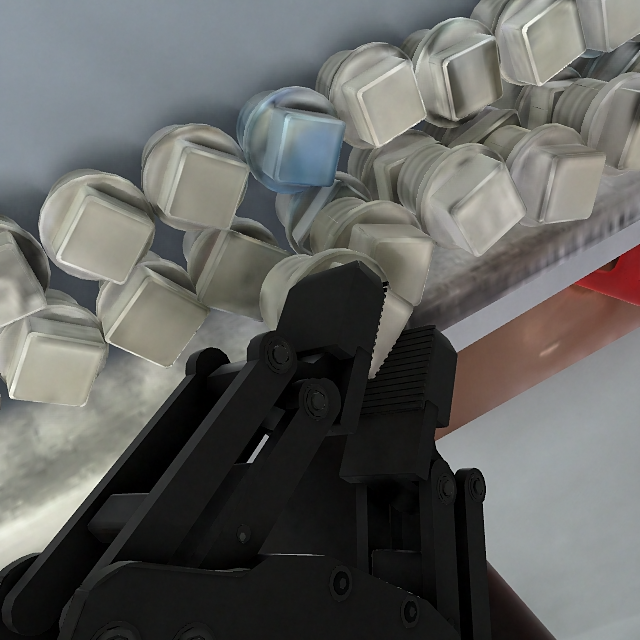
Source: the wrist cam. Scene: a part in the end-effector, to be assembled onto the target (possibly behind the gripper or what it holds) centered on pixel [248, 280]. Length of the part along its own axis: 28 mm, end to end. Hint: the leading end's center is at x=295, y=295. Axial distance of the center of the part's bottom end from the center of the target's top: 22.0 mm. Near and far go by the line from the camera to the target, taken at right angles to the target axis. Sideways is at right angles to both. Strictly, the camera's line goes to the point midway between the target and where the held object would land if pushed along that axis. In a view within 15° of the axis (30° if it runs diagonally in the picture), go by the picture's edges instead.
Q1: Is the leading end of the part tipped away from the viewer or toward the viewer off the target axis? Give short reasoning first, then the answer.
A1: Leading end at x=295, y=295
10 mm back along its center line: x=318, y=305
If it were straight, that would be at x=314, y=314
The difference has a component of 2.6 px toward the viewer
At about 3.66 px/mm, that's 2.6 / 3.66 = 0.7 mm
Its back end leans asin(0.7 / 10) = 4° that way, so its leading end points away from the viewer
Answer: away
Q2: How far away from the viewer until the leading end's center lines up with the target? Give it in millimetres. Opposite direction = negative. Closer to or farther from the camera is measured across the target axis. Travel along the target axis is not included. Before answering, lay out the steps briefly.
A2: Leading end at x=295, y=295, target at x=248, y=280
Gap along the axis ≈ 22.0 mm
Pushed straight on, it lands at x=260, y=260
Its miss has a component of 6.9 px toward the viewer
Scale that way ≈ 3.37 px/mm
Offset = 6.9 / 3.37 = 2.0 mm
Answer: 2.0
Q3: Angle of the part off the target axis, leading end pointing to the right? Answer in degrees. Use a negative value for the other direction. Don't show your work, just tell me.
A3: -12
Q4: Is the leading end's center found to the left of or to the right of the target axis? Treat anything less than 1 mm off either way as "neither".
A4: right
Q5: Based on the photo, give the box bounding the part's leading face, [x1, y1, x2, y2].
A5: [257, 253, 331, 336]
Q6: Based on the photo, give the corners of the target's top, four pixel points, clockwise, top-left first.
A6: x=231, y=230, x=299, y=256, x=265, y=325, x=196, y=304
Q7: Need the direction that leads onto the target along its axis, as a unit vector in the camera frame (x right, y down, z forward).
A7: [-0.43, -0.44, 0.79]
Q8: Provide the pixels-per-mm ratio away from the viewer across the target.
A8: 3.3
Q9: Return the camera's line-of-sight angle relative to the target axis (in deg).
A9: 32
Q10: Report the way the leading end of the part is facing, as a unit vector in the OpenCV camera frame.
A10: [-0.53, -0.25, 0.81]
